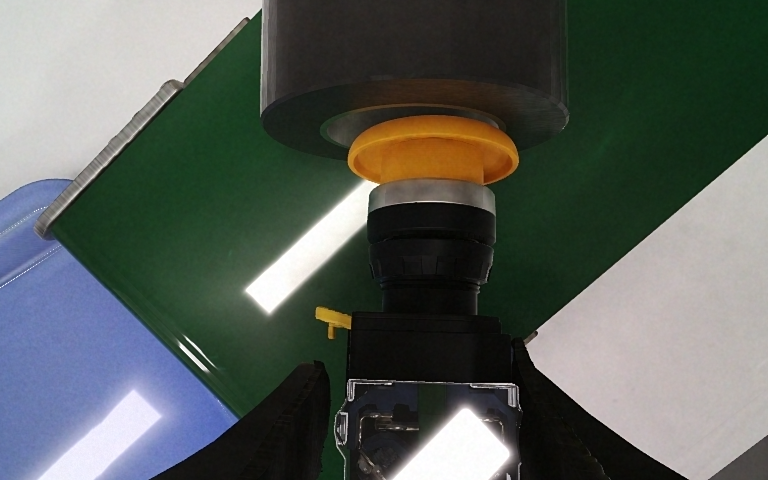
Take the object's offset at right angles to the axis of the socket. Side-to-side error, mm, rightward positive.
4.5 mm
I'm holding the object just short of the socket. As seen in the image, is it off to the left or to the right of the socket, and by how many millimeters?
To the right, 4.5 mm
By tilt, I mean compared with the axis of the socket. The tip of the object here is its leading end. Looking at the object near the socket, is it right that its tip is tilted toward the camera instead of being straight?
No
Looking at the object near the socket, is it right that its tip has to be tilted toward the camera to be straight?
Yes
